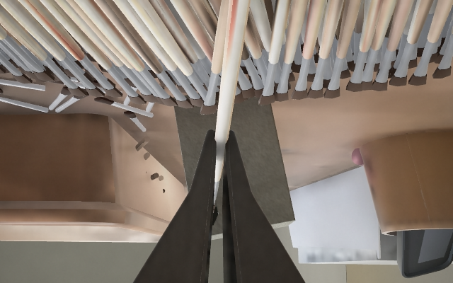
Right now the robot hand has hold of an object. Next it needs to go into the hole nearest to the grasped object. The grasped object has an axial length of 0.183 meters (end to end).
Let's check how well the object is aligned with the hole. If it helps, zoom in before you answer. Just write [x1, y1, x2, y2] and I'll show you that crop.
[160, 160, 260, 260]
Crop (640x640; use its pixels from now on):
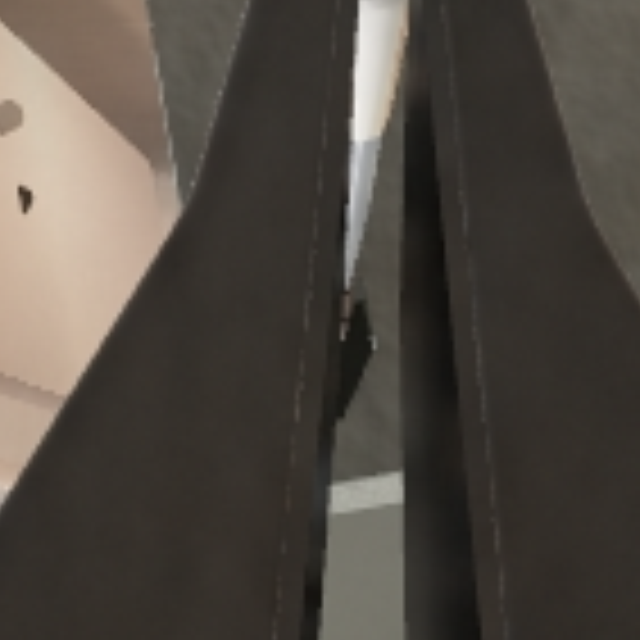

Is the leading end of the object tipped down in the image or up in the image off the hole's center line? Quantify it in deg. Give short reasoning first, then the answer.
Leading end at (336, 302)
50 mm back along its center line: (367, 65)
If it were straight, that would be at (322, 202)
The difference has a component of 138.7 px up in the image
At about 17.03 px/mm, that's 138.7 / 17.03 = 8.1 mm
Its back end leans asin(8.1 / 50) = 9° that way, so its leading end points down in the image
So: Down, 9 deg

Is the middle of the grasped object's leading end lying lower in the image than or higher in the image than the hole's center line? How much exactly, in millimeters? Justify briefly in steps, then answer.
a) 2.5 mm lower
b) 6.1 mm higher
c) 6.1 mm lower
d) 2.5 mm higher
Leading end at (336, 302), hole at (330, 348)
Gap along the axis ≈ 8.2 mm
Pushed straight in, it lands at (337, 315)
Its miss has a component of 33.8 px up in the image
Scale that way ≈ 13.58 px/mm
Offset = 33.8 / 13.58 = 2.5 mm
So: d

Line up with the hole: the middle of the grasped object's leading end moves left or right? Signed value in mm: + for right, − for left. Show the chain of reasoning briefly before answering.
Leading end at (336, 302), hole at (330, 348)
Gap along the axis ≈ 8.2 mm
Pushed straight in, it lands at (337, 315)
Its miss has a component of 7.0 px right
Scale that way ≈ 13.55 px/mm
Offset = 7.0 / 13.55 = 0.5 mm
So: -0.5

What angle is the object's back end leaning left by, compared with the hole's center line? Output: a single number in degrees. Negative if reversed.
-3

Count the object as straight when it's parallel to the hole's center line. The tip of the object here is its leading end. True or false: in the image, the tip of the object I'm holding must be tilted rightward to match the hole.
True

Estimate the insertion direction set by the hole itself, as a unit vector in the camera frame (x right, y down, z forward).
[-0.01, 0.23, 0.97]

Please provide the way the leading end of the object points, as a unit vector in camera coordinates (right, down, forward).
[-0.06, 0.39, 0.92]
